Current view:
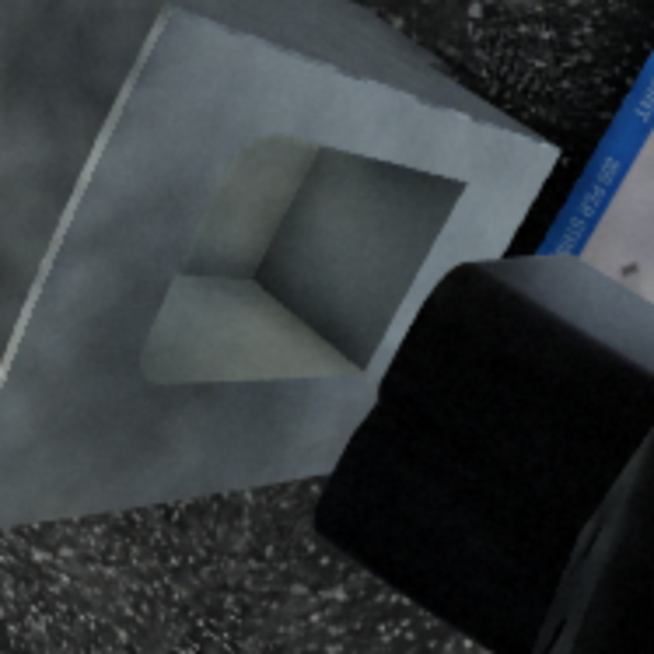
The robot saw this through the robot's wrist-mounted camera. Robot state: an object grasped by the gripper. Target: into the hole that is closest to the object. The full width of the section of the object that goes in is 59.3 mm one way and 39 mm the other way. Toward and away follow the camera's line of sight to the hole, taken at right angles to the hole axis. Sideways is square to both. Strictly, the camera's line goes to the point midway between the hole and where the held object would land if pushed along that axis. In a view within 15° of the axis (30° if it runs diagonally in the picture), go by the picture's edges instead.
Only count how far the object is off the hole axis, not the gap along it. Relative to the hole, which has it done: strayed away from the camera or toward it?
toward

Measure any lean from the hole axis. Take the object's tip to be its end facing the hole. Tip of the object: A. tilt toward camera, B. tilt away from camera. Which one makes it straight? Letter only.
B
